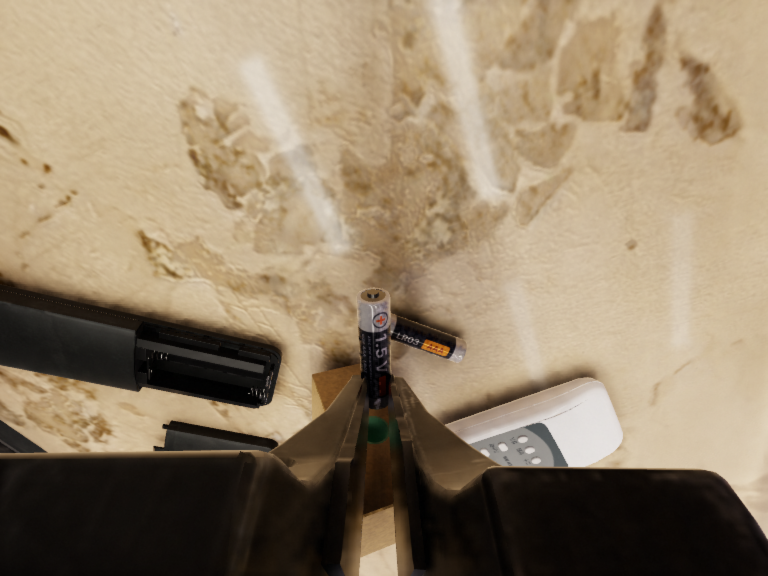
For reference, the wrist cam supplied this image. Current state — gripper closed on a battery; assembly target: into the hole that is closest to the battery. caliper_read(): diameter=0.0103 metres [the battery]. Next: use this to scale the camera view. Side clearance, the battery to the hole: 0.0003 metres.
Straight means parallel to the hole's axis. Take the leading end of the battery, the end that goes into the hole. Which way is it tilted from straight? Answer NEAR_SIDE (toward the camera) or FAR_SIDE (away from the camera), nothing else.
NEAR_SIDE

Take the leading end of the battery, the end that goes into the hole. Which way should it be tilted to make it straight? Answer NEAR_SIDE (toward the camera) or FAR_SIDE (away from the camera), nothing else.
FAR_SIDE

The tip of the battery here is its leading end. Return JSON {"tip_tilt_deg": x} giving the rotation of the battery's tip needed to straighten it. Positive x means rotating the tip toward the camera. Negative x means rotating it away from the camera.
{"tip_tilt_deg": -4.5}

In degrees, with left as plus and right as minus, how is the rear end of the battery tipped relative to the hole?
+6.9°

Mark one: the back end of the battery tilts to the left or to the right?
left

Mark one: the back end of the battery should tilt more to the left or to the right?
right
